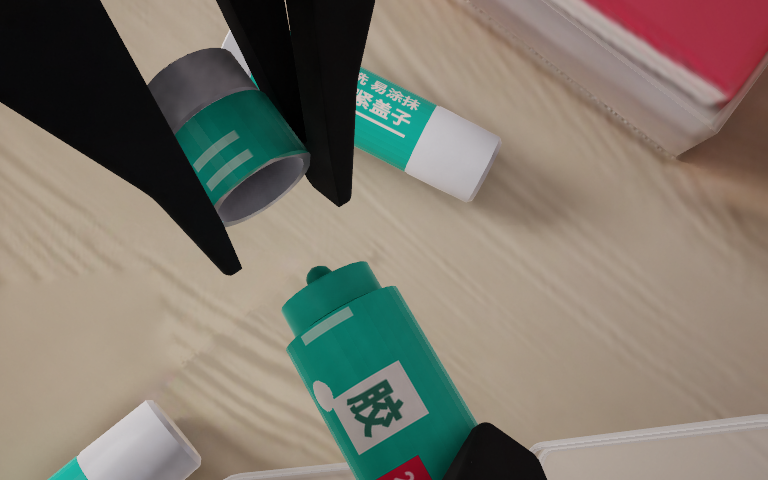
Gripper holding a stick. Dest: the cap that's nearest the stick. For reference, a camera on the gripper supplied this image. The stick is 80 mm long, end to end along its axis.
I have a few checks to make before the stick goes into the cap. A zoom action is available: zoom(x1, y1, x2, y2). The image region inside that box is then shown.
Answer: zoom(90, 30, 540, 480)
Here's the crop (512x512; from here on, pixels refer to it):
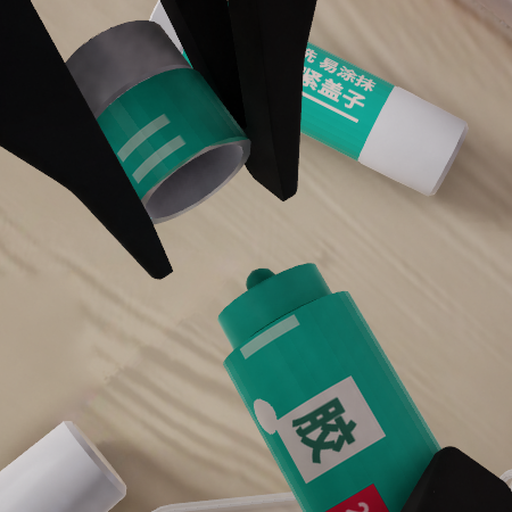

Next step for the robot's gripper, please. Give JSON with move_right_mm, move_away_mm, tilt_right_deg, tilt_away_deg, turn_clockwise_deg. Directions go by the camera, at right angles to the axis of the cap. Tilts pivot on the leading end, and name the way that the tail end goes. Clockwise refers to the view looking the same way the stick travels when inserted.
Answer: {"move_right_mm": 0.6, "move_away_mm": 0.4, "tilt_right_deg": 6, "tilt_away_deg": 2, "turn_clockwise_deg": 0}

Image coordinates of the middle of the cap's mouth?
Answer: (194, 182)

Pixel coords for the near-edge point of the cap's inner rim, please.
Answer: (183, 165)

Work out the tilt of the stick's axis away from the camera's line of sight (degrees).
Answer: 76

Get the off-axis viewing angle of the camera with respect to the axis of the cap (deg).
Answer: 71

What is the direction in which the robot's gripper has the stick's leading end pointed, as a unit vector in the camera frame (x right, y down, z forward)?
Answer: [-0.50, -0.83, 0.23]

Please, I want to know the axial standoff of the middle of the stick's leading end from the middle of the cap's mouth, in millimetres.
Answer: 20

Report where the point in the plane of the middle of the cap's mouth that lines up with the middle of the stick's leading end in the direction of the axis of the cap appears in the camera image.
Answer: (191, 183)

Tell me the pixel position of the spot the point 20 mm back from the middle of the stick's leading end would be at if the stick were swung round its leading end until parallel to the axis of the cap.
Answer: (320, 362)

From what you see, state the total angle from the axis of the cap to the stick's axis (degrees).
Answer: 6
